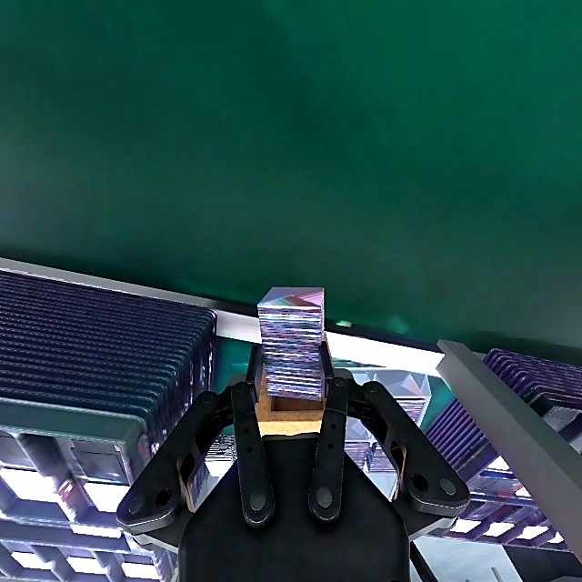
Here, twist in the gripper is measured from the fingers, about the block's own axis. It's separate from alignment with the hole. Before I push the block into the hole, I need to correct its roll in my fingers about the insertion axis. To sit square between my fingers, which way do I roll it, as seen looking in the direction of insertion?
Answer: Counterclockwise

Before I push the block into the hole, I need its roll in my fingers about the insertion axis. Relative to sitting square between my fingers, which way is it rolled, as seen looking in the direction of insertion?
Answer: Clockwise

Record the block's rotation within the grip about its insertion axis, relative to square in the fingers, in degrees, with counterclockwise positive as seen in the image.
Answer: -12°

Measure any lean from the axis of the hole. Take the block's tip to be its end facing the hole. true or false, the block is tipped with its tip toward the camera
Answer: true

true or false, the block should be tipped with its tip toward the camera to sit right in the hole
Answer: false

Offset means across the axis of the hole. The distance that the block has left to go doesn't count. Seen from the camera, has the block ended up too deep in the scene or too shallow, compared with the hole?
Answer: Too deep

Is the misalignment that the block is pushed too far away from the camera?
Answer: Yes

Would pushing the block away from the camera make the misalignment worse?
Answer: Yes

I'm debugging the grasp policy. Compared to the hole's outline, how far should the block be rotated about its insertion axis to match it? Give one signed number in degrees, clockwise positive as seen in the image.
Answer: -11°
